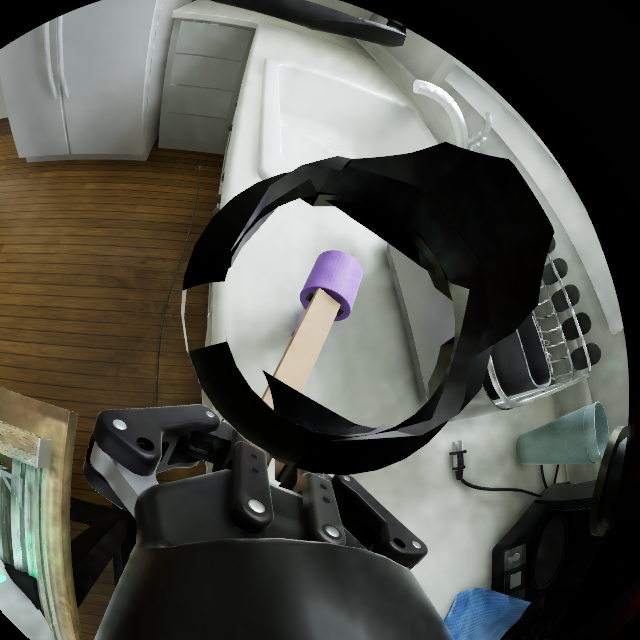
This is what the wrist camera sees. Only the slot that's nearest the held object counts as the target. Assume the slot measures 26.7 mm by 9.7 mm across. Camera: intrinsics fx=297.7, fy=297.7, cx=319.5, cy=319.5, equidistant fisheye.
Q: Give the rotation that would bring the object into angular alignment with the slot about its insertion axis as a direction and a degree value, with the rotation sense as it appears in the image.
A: anticlockwise 12 deg
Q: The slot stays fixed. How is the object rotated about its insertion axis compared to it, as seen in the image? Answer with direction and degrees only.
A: clockwise 12 degrees
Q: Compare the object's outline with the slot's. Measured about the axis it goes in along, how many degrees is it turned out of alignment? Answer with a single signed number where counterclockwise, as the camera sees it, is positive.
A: -12 degrees
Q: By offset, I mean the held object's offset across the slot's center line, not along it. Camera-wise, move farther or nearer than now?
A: Farther
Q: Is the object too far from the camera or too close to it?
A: Too close to the camera, by 14.3 mm.
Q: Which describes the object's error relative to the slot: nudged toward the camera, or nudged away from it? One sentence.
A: It's nudged toward the camera.
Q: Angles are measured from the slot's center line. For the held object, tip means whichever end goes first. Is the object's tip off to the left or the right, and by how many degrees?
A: The right, 3°
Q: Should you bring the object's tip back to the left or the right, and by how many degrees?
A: The left, 3°
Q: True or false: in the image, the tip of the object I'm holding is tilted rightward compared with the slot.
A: True
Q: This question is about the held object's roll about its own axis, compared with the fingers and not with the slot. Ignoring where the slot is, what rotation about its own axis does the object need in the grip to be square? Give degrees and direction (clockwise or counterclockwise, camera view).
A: 11° counterclockwise
